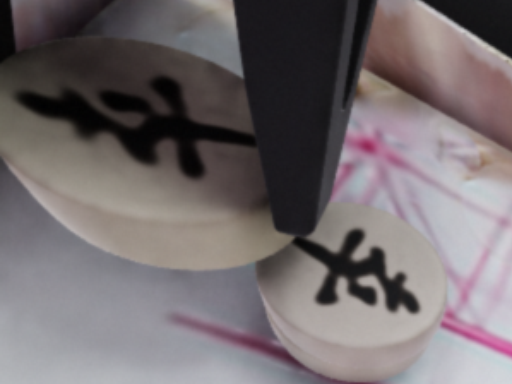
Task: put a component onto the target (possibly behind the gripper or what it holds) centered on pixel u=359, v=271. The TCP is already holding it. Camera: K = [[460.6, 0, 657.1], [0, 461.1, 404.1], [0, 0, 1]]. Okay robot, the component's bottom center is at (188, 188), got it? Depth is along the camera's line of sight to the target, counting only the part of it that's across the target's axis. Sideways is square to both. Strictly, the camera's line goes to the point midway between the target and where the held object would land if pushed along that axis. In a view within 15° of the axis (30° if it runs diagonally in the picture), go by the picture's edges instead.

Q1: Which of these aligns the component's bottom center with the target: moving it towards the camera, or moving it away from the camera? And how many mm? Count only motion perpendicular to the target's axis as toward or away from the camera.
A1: 11.8 mm towards
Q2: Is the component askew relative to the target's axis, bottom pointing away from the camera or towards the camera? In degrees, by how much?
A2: 4° towards
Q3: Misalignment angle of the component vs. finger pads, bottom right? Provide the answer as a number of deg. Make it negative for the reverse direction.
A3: 0
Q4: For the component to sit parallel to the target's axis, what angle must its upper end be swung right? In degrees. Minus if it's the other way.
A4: -2
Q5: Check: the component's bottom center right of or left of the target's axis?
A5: left
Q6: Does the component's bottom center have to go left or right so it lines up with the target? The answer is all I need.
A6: right
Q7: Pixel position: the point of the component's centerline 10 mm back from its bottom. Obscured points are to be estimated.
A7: (159, 127)
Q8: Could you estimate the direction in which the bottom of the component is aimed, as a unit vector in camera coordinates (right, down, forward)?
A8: [-0.48, 0.34, 0.81]
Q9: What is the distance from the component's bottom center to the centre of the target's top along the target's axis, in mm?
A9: 4.7
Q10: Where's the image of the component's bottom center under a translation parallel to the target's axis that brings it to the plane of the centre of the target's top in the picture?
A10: (200, 210)
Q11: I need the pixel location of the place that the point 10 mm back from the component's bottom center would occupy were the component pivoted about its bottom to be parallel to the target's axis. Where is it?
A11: (157, 133)
